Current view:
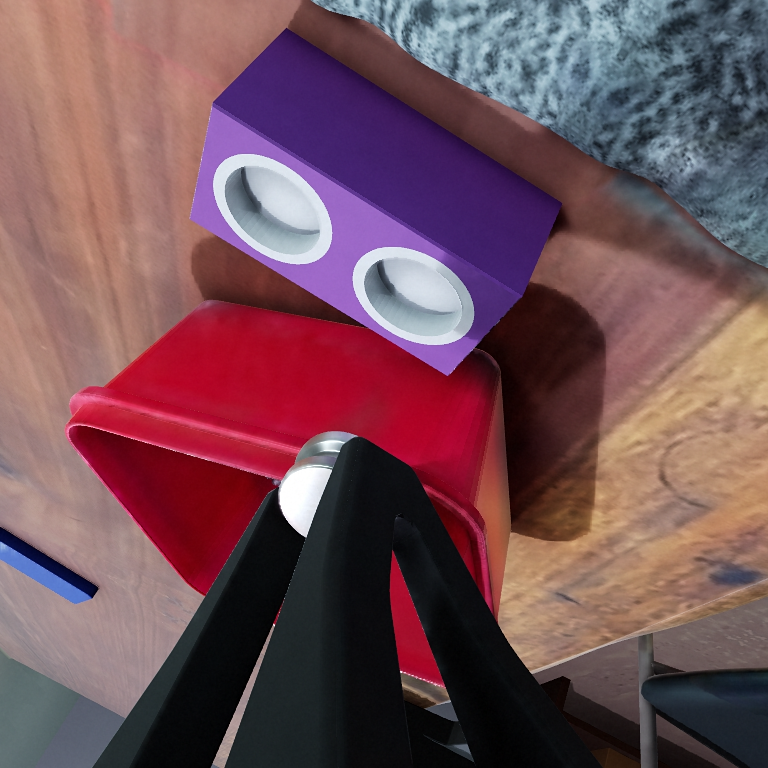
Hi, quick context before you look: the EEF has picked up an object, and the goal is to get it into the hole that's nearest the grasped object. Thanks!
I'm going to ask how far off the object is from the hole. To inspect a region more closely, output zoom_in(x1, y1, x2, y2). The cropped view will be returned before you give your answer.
zoom_in(230, 200, 640, 610)
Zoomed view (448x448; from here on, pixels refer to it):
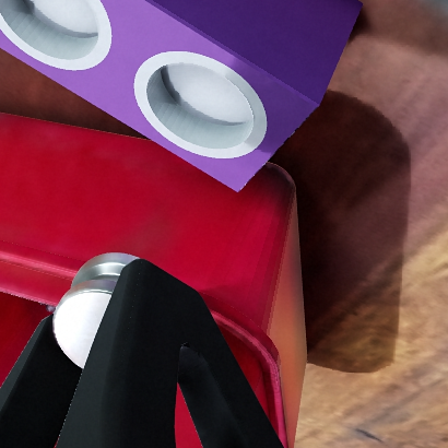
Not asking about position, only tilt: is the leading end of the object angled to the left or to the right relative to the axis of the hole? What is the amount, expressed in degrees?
left, 1°
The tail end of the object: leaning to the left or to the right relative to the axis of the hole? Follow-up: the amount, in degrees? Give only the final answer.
right, 1°
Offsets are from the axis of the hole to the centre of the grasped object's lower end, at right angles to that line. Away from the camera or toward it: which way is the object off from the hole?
away
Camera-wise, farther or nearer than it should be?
Farther
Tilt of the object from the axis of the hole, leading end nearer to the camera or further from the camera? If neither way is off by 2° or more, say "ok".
further
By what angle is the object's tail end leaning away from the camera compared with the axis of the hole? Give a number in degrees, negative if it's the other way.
-25
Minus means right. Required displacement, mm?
4 mm
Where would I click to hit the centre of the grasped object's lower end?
[124, 296]
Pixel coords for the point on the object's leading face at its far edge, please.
[105, 331]
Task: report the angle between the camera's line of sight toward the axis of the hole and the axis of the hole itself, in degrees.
50°
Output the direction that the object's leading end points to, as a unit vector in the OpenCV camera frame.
[0.23, -0.46, 0.86]
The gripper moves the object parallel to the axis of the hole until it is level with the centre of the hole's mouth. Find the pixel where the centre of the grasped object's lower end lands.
[208, 136]
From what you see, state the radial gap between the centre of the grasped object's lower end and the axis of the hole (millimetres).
7 mm
